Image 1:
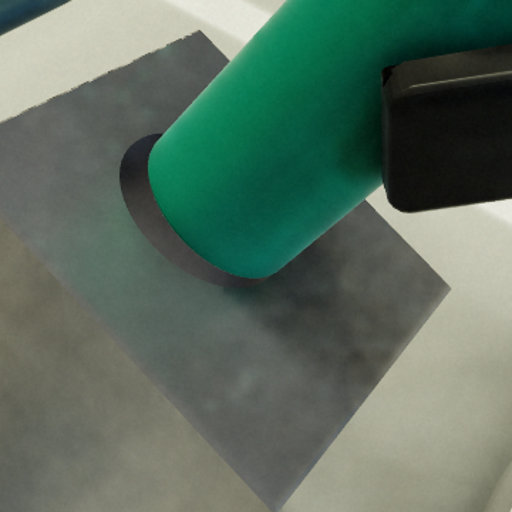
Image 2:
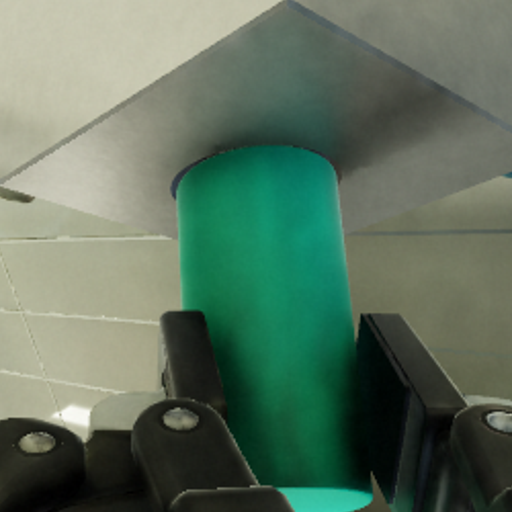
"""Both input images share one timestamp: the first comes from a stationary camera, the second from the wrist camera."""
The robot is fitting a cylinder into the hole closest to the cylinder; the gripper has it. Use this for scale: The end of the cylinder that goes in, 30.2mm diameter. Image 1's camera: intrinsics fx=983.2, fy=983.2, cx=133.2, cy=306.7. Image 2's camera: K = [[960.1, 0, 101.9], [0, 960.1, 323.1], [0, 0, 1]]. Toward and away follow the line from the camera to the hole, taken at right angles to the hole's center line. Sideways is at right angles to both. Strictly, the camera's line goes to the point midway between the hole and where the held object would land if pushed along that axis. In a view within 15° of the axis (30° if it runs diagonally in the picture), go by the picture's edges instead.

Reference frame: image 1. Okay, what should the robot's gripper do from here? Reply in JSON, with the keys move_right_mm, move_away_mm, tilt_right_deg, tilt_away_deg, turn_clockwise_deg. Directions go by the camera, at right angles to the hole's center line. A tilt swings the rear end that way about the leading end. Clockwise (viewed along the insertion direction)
{"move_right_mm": -1.7, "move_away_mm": -1.6, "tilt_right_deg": -4, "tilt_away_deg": -3, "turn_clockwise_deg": 0}
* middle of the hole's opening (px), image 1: (203, 207)
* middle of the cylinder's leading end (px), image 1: (218, 205)
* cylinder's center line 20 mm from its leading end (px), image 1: (295, 132)
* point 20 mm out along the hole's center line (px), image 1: (271, 130)
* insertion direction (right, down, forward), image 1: [-0.48, 0.53, 0.70]
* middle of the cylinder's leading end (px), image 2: (255, 185)
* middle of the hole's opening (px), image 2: (255, 184)
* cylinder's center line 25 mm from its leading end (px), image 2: (266, 306)
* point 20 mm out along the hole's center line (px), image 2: (262, 282)
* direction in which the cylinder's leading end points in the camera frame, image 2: [-0.02, -0.93, 0.37]
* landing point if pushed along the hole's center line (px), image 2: (254, 179)
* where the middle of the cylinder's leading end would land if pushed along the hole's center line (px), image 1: (214, 209)
